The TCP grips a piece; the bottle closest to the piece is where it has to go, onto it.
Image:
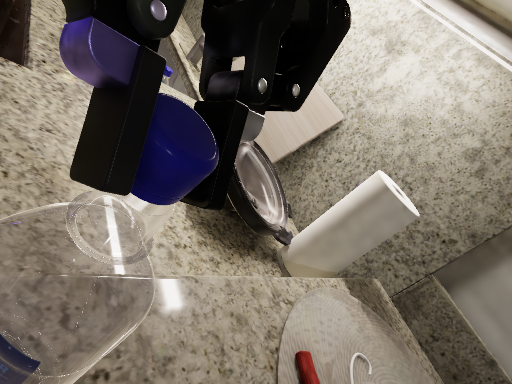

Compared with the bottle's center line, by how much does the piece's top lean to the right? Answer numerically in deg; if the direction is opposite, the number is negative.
6
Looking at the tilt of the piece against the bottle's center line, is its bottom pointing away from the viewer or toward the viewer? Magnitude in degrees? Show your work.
Bottom at (148, 165)
10 mm back along its center line: (166, 147)
If it were straight, that would be at (165, 143)
The difference has a component of 1.5 px toward the viewer
At about 1.58 px/mm, that's 1.5 / 1.58 = 0.9 mm
Its top leans asin(0.9 / 10) = 5° that way, so its bottom points away from the viewer
Final answer: Away, 5°
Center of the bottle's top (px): (144, 189)
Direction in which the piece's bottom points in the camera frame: [-0.73, 0.51, 0.46]
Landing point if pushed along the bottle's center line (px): (134, 182)
